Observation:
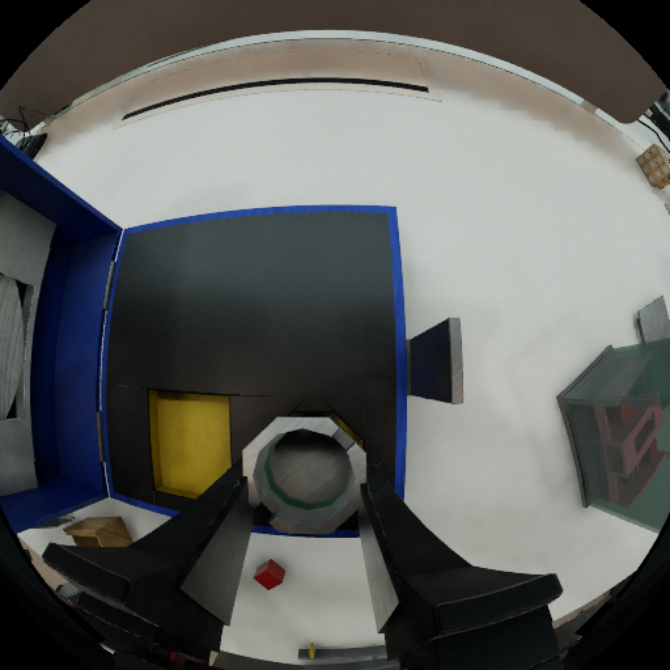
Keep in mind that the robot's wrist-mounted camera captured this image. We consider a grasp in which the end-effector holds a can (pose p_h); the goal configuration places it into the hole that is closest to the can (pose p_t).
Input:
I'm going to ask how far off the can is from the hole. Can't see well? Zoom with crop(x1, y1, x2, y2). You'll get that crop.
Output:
crop(210, 360, 400, 550)
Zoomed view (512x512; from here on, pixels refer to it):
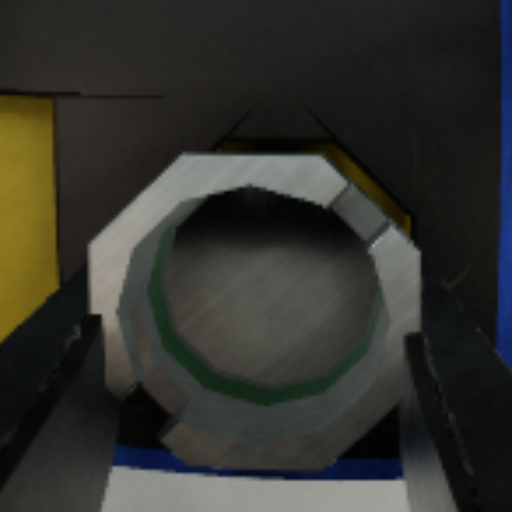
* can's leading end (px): [271, 279]
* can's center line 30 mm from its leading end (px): [250, 320]
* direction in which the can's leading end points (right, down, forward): [0.00, 0.27, 0.96]
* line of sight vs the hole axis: 17°
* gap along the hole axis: 6.0 mm
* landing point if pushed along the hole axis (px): [274, 269]
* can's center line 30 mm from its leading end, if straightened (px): [250, 348]
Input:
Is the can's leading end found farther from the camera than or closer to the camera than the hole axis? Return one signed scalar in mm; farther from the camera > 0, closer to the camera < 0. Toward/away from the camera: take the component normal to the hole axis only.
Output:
0.0
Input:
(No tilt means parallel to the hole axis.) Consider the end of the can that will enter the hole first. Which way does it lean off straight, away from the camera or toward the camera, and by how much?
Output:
Away from the camera, 7°
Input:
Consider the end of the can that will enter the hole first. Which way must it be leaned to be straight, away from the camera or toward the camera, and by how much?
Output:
Toward the camera, 7°
